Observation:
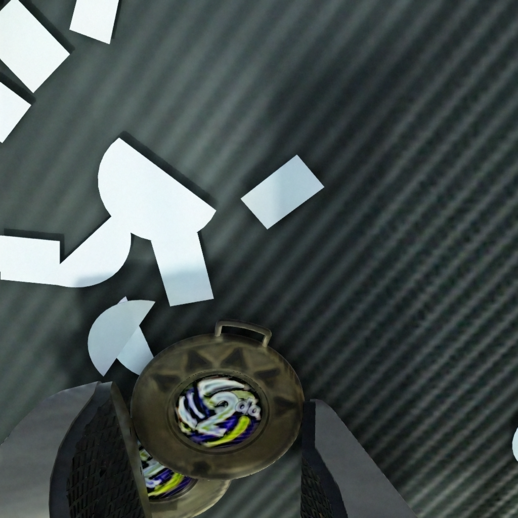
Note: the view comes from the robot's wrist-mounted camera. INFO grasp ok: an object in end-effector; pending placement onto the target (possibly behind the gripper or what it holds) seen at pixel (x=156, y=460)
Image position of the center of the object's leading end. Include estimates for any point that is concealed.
[220, 401]

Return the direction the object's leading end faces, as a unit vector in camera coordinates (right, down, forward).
[-0.06, -0.37, 0.93]

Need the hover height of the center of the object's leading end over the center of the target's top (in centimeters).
0.11 cm

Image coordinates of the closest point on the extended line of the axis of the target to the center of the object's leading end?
[155, 463]

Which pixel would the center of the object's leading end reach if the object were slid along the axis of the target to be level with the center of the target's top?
[220, 398]

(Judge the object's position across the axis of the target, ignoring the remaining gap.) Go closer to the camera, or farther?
Farther.

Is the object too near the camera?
Yes
